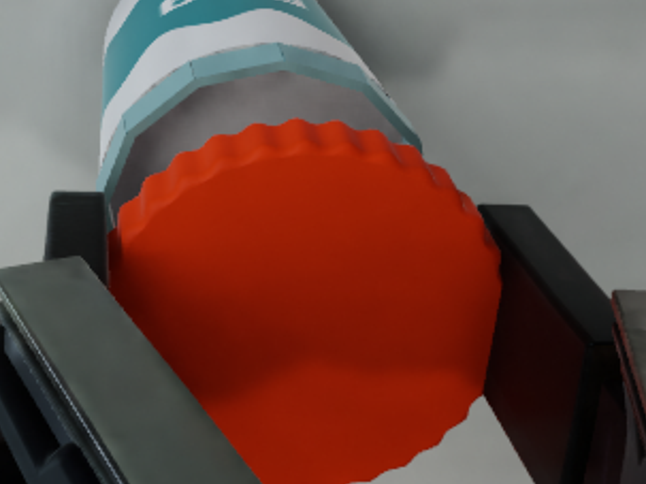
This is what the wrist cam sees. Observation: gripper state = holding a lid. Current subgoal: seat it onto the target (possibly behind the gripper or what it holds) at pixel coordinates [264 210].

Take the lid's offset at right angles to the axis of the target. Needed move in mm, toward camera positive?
4 mm
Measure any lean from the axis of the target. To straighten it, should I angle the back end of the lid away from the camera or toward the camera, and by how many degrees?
Away from the camera, 4.1 degrees
